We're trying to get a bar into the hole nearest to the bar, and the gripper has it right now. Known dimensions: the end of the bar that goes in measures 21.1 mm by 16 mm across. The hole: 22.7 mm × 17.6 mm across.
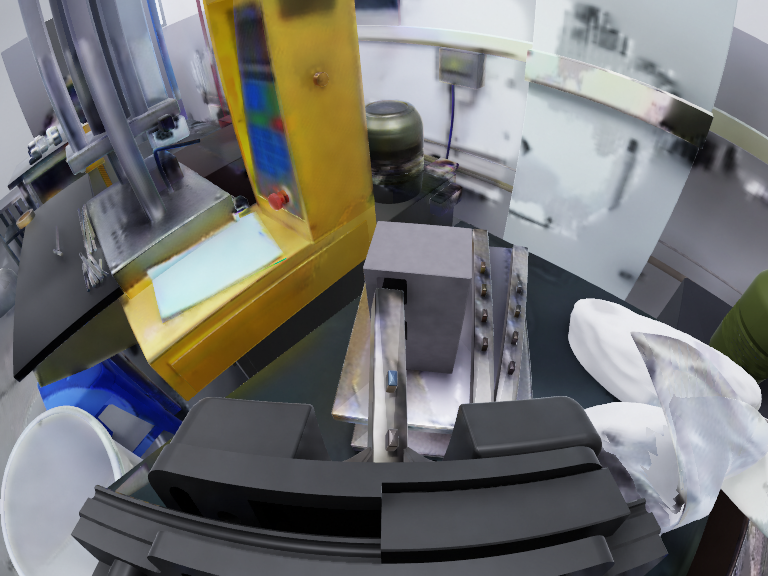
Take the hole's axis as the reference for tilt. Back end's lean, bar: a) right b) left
a
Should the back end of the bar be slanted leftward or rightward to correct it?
It should be slanted leftward.
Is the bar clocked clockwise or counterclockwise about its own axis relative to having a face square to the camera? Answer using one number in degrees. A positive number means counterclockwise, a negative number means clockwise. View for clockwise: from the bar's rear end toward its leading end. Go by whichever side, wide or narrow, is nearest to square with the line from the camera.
-9
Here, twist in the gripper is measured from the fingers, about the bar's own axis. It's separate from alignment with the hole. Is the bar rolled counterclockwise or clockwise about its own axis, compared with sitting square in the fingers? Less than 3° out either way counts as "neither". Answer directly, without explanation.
Clockwise
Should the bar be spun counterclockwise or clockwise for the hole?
Counterclockwise
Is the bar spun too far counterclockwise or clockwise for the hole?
Clockwise
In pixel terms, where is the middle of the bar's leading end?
[386, 299]
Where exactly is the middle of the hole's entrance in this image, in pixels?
[392, 291]
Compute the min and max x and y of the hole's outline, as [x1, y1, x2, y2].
[376, 276, 407, 305]
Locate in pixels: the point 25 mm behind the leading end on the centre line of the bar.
[386, 335]
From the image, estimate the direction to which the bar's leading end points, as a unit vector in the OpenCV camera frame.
[0.00, -0.76, 0.64]
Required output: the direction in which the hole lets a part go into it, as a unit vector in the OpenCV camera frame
[0.18, -0.74, 0.65]
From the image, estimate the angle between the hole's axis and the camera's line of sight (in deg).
49
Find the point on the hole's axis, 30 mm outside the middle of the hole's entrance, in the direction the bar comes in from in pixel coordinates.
[383, 332]
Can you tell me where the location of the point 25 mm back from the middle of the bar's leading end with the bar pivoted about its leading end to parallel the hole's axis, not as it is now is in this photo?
[378, 334]
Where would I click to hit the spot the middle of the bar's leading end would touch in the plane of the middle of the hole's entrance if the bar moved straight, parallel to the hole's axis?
[388, 291]
